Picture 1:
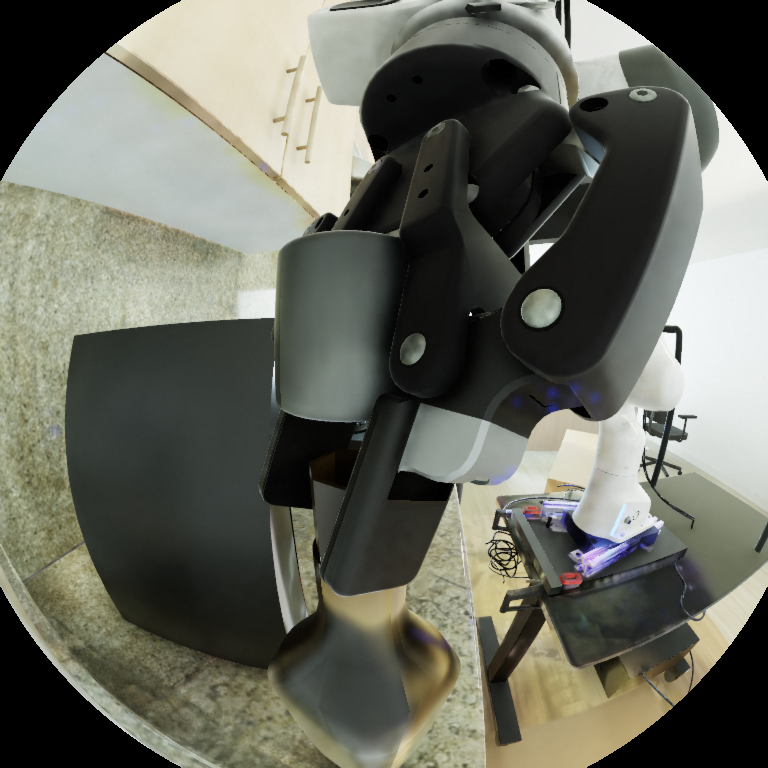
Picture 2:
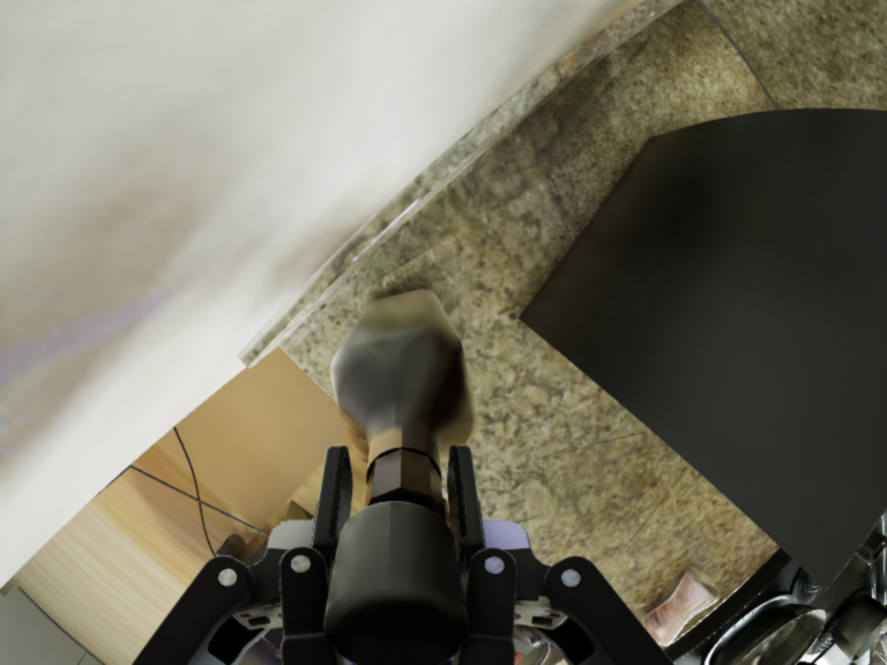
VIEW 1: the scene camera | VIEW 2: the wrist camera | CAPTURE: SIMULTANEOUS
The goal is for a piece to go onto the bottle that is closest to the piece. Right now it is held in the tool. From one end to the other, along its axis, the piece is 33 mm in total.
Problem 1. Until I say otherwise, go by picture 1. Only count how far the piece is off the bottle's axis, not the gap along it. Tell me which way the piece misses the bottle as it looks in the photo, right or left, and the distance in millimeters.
Left, 2.5 millimeters

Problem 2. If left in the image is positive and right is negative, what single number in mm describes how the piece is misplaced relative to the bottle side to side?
+2.5 mm

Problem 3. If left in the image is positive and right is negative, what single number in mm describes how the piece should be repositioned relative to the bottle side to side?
-2.5 mm

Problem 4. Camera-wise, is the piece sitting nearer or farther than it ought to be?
nearer

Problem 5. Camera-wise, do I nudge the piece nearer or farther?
farther
